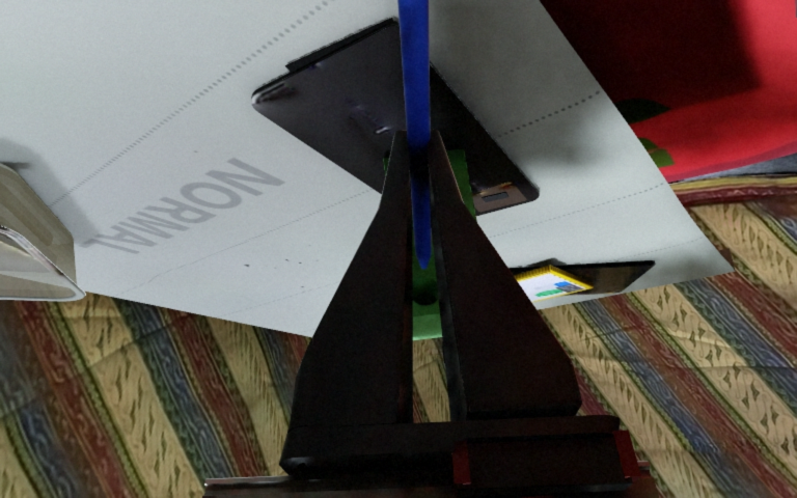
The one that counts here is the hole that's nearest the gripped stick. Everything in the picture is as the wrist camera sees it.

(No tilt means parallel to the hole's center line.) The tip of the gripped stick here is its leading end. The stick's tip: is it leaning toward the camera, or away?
toward
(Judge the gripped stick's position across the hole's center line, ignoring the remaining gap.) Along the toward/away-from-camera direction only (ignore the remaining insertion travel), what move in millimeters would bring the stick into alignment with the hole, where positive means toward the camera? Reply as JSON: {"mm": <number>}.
{"mm": 8}
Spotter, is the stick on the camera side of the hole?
No
